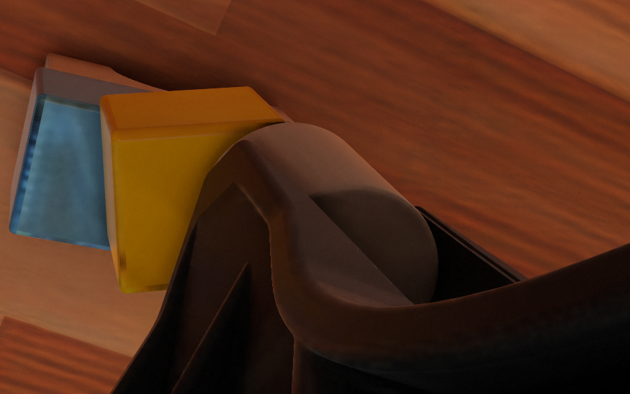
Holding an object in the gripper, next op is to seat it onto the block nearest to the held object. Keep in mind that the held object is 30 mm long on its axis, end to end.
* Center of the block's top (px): [203, 210]
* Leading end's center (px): [283, 204]
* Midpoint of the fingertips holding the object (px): [310, 187]
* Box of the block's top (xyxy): [110, 120, 289, 297]
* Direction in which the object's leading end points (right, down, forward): [-0.22, -0.35, 0.91]
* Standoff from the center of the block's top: 4 mm
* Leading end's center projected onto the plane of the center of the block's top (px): [277, 196]
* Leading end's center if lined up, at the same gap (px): [208, 218]
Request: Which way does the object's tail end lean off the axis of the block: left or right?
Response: Right
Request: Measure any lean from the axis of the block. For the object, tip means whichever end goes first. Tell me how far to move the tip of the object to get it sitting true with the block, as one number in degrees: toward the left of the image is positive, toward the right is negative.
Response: -2°
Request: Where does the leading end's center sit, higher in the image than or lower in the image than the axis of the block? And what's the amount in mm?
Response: Higher, 2 mm
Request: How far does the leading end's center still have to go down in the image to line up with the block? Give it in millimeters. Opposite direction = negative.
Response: 2
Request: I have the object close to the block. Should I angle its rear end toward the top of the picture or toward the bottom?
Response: Top
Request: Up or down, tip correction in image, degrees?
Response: Down 3°
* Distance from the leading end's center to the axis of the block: 13 mm
